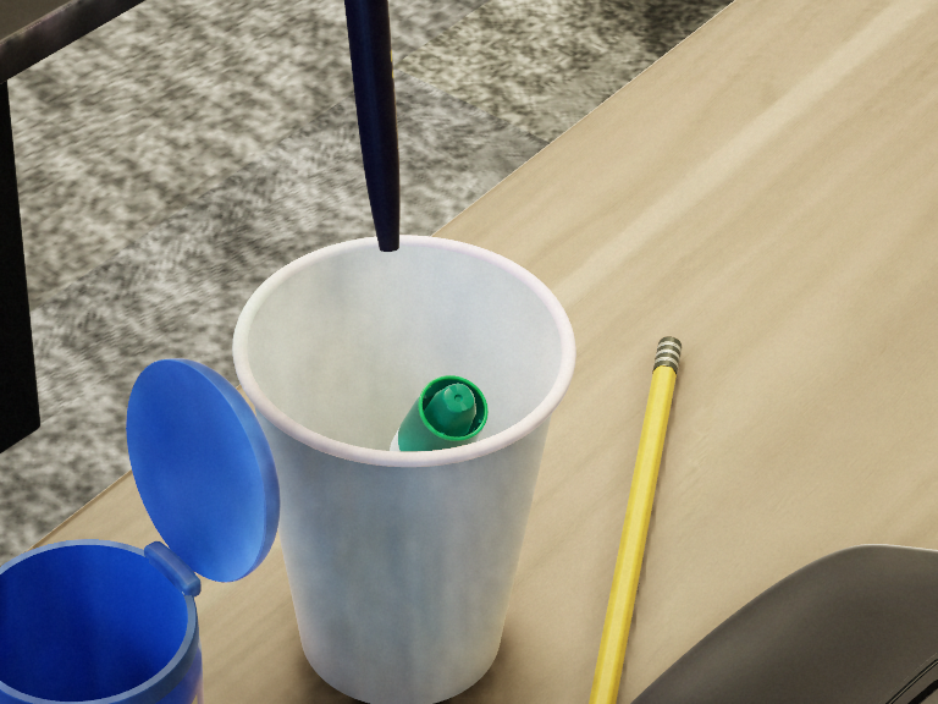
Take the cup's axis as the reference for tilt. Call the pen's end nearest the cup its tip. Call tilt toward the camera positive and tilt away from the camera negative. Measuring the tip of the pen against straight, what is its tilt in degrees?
+15°
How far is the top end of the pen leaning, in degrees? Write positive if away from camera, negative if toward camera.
+15°
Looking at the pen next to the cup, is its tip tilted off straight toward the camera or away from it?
Its tip is tilted off toward the camera.
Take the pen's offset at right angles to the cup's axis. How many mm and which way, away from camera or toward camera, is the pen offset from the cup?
3.8 mm away from the camera.
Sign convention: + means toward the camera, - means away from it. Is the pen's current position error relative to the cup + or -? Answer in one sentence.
The error is -.
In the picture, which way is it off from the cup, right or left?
left
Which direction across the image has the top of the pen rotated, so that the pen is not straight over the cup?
Left
